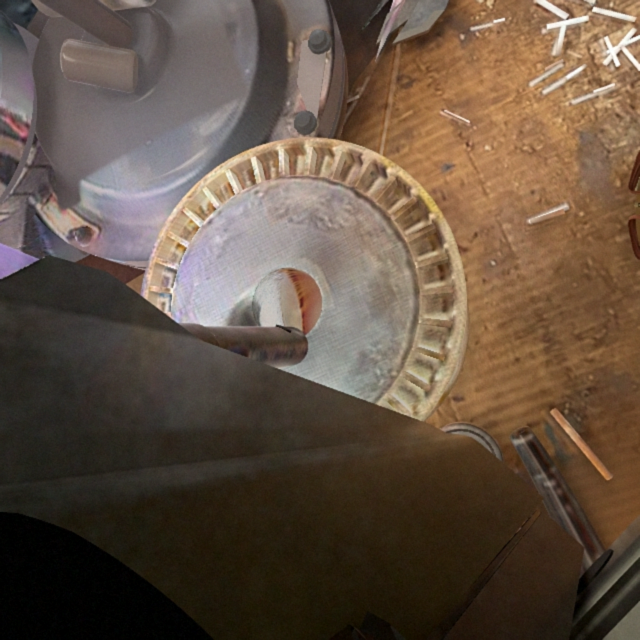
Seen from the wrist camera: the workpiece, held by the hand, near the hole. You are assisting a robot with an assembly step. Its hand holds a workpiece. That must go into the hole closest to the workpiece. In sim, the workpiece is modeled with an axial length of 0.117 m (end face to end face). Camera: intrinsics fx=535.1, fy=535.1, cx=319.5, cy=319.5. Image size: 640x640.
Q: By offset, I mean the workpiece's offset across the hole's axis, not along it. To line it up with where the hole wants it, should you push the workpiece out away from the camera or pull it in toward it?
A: Push out

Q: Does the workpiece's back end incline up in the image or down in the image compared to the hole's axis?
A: Down

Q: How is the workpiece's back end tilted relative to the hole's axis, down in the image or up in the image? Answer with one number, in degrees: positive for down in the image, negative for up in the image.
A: 4.6

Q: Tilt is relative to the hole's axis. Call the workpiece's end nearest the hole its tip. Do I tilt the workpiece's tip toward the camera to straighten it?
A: Yes.

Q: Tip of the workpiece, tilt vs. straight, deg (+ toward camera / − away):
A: -2.0°

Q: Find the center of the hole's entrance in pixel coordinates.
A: (286, 304)

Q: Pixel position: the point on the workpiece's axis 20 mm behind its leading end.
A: (269, 348)

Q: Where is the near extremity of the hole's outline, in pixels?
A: (321, 312)

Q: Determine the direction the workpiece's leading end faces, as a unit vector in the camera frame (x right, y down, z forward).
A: [0.28, 0.01, 0.96]

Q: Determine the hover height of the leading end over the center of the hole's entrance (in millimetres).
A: 2.9

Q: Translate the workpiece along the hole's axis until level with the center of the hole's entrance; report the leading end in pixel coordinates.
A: (292, 346)
